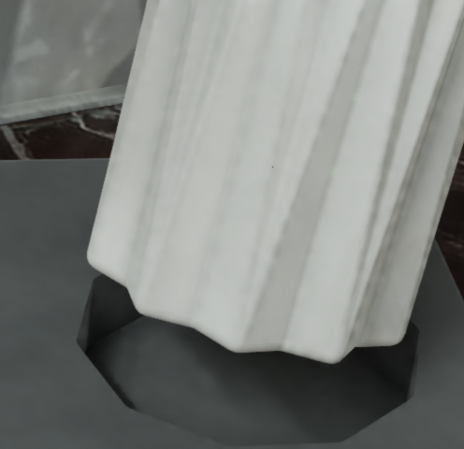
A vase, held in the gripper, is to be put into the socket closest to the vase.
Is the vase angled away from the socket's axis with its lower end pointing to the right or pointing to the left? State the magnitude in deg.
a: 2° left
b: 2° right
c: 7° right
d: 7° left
d
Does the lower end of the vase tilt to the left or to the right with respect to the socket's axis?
left
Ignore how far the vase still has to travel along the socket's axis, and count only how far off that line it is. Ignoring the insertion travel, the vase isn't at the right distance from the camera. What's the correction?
Move it farther from the camera.
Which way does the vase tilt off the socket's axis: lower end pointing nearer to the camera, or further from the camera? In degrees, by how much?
12° nearer
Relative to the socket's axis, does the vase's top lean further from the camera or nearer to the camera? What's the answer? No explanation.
further
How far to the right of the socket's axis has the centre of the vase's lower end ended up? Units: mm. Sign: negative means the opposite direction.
-2.8
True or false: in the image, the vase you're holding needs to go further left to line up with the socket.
False
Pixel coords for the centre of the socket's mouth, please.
(250, 336)
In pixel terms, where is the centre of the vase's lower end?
(245, 287)
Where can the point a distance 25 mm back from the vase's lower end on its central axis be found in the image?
(270, 196)
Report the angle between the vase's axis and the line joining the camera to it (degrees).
67
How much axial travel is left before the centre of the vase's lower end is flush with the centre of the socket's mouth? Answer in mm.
18.1 mm
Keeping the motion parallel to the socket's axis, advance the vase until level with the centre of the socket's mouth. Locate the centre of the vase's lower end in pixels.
(237, 346)
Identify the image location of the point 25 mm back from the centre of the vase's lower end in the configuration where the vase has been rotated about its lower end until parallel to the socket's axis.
(257, 204)
